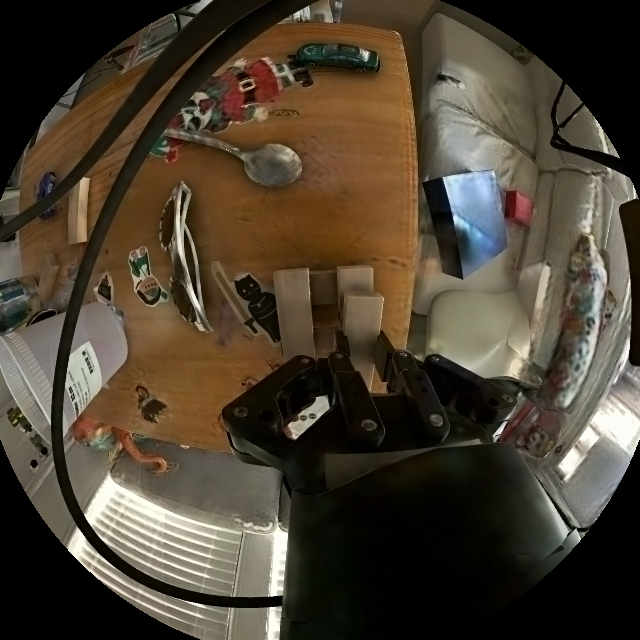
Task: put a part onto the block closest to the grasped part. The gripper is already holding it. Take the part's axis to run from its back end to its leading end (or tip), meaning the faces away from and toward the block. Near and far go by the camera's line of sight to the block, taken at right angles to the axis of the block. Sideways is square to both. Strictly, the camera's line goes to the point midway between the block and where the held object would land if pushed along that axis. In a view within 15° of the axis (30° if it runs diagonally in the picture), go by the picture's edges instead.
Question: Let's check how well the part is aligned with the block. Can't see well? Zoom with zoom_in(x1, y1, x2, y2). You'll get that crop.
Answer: zoom_in(290, 200, 480, 390)
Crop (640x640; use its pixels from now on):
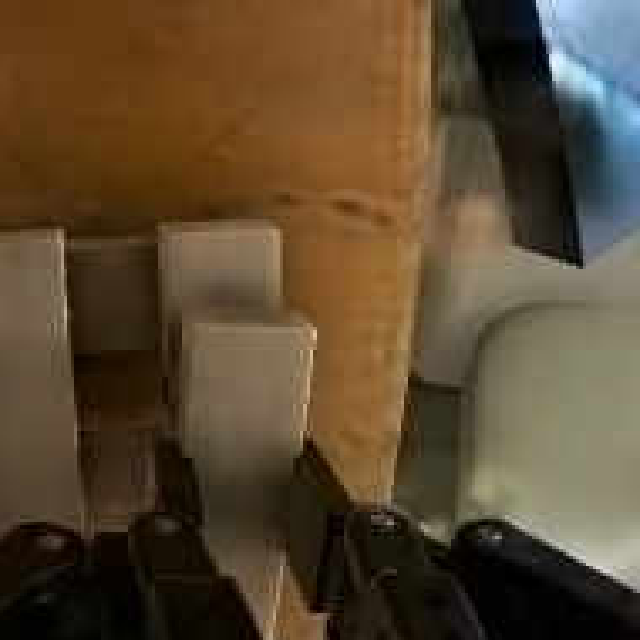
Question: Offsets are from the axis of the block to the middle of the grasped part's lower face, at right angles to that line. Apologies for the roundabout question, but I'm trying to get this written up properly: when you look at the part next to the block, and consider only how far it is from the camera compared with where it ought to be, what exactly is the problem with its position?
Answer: It's too far from the camera
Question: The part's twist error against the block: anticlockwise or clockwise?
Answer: The twist error is clockwise.
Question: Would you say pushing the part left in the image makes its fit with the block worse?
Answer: Yes
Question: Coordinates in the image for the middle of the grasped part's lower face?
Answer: (226, 471)
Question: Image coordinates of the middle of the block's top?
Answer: (225, 401)
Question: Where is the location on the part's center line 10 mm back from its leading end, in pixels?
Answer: (233, 492)
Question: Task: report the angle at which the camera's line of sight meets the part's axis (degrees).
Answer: 28
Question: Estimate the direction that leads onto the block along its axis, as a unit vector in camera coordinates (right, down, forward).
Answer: [-0.02, -0.35, 0.94]
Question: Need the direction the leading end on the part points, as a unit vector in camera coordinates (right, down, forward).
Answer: [-0.01, -0.36, 0.93]
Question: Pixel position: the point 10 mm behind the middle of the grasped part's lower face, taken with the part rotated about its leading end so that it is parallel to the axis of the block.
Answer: (234, 491)
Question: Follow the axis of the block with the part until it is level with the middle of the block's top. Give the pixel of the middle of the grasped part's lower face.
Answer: (224, 466)
